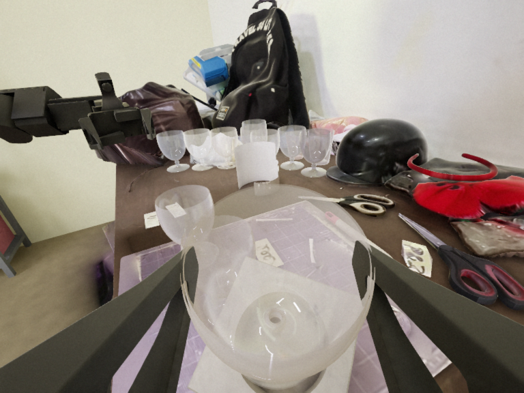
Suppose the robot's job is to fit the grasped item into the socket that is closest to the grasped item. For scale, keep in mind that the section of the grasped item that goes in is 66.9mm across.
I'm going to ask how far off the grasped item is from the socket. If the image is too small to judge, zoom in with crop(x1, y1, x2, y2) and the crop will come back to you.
crop(170, 173, 390, 393)
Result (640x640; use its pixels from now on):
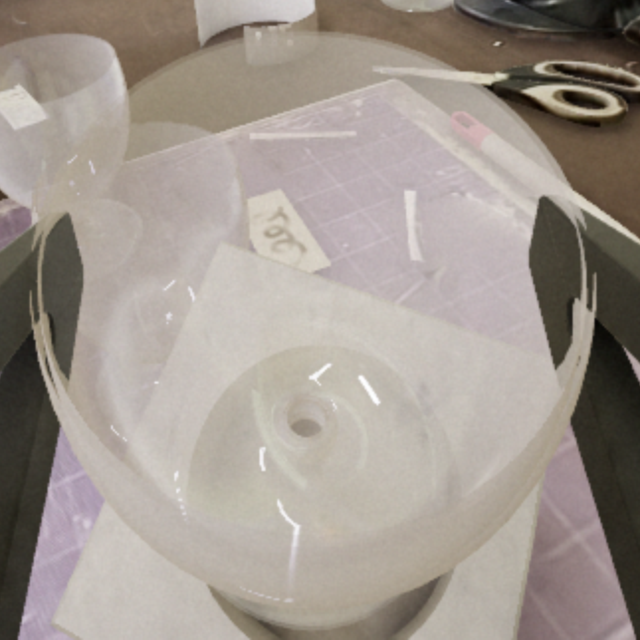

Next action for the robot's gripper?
Tilt the grasped item's tail end 5° left and 9° down in the image, pivoting on its leading end. Move the grasped item 2.8 mm right and 6.7 mm down in the image. Then push it straight in.

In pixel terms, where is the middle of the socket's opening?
(321, 489)

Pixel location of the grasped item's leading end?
(306, 453)

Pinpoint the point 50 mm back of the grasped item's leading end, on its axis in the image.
(306, 377)

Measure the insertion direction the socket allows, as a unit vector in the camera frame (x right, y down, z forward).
[0.12, 0.56, 0.82]

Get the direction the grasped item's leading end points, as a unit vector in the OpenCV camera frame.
[0.04, 0.68, 0.73]

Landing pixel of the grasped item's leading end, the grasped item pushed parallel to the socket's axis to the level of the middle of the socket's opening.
(309, 458)
